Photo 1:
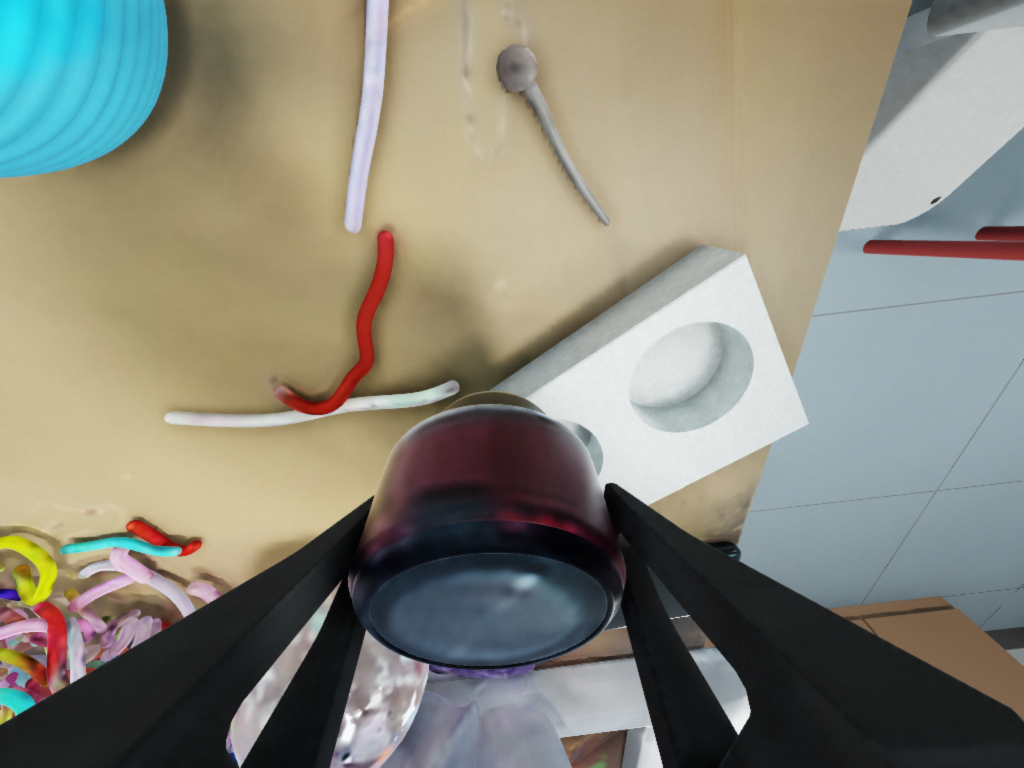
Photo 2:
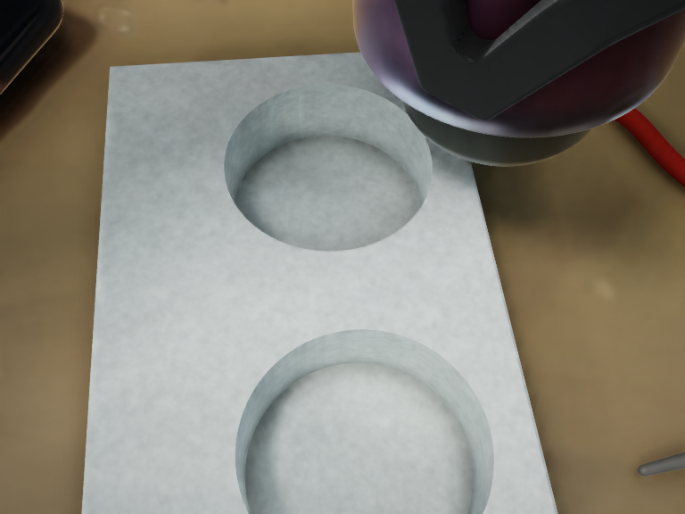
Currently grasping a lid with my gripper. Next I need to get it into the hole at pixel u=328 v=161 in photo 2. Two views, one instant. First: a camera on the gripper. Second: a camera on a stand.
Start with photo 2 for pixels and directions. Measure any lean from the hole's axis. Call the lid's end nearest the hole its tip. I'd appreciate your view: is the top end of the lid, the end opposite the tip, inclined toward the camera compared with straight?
No

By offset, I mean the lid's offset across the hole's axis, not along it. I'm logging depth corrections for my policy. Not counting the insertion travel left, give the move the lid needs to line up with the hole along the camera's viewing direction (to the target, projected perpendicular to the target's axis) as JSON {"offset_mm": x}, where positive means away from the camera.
{"offset_mm": -14.2}

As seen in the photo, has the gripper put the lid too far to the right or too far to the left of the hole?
It has put it too far to the right.

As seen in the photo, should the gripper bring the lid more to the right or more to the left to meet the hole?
It should bring it more to the left.

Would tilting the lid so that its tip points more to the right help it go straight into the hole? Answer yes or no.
no

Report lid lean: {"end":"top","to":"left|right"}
{"end":"top","to":"left"}
